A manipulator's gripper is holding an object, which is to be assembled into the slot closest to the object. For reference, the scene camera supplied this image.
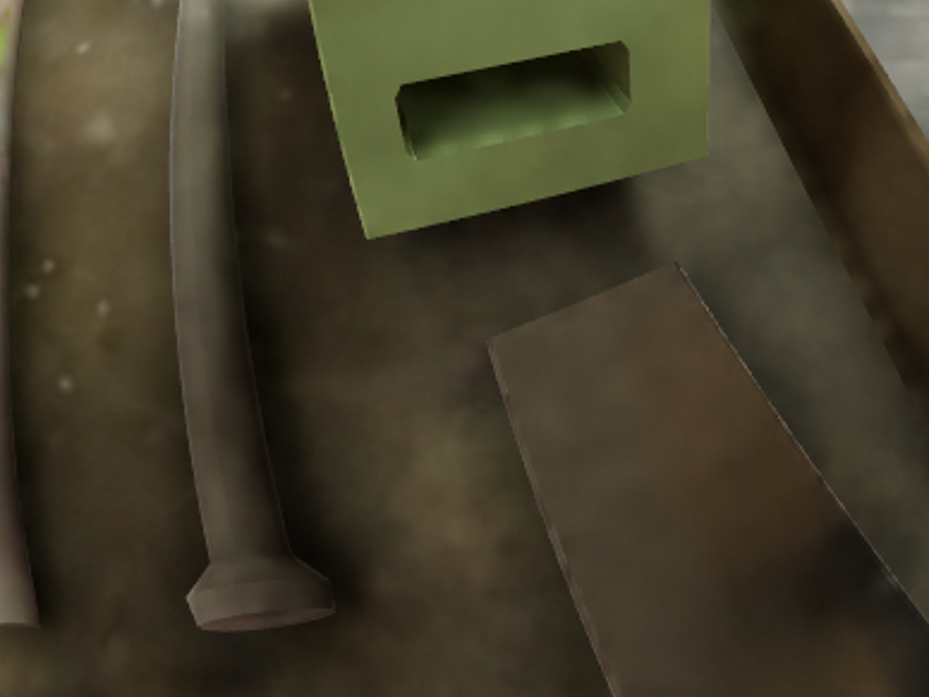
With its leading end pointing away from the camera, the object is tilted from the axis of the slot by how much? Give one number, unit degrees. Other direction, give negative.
0
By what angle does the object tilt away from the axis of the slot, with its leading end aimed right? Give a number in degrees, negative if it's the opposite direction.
2
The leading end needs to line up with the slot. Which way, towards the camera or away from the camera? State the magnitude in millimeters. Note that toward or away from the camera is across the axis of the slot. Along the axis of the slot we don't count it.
towards, 20.6 mm
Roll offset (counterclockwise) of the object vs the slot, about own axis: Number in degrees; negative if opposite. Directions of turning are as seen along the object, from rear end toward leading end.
9
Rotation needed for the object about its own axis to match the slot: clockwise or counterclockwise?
clockwise
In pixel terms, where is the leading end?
(587, 313)
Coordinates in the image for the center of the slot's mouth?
(517, 101)
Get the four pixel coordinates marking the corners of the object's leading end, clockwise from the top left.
(480, 327), (676, 255), (686, 298), (501, 368)
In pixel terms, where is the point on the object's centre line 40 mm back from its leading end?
(754, 645)
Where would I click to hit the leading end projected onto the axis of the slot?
(548, 159)
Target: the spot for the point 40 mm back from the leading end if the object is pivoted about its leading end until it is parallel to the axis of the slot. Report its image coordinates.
(773, 634)
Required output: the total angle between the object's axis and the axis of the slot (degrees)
2 deg
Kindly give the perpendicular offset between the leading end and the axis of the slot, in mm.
20.9 mm
